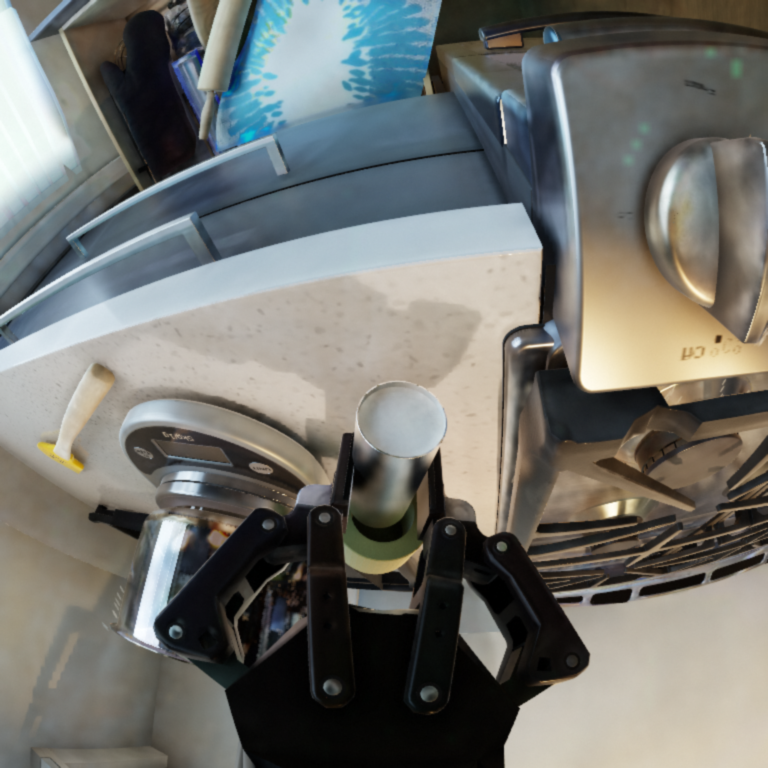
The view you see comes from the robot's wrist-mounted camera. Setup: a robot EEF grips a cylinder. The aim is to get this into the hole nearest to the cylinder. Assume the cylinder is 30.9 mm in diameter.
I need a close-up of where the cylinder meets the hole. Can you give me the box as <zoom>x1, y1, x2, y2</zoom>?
<zoom>240, 380, 450, 590</zoom>
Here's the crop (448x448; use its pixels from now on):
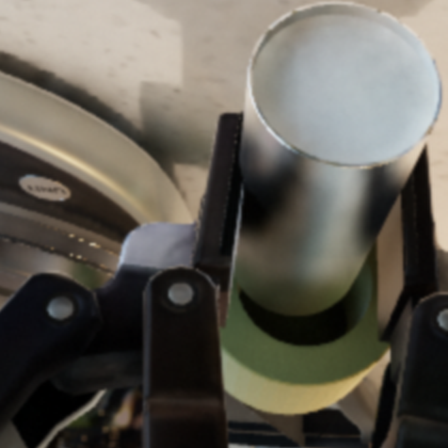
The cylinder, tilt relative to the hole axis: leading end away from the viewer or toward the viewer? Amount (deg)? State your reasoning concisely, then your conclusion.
If it were straight, the cylinder would be seen about 21° from end-on
It's seen about 21° from end-on
Its tail end leans 21 - 21 = 0°
Answer: 0°
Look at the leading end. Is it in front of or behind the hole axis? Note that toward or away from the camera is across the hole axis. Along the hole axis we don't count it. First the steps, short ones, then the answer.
Leading end at [294, 255], hole at [305, 281]
Gap along the axis ≈ 1.6 mm
Pushed straight in, it lands at [293, 257]
Its miss has a component of 19.0 px away from the viewer
Scale that way ≈ 3.86 px/mm
Offset = 19.0 / 3.86 = 4.9 mm
Answer: Behind
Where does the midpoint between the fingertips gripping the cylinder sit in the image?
[316, 153]
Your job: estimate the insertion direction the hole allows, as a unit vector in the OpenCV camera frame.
[-0.12, 0.60, 0.79]
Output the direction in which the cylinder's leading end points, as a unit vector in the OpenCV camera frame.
[-0.12, 0.60, 0.79]
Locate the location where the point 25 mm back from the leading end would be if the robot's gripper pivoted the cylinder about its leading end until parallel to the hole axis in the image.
[306, 215]
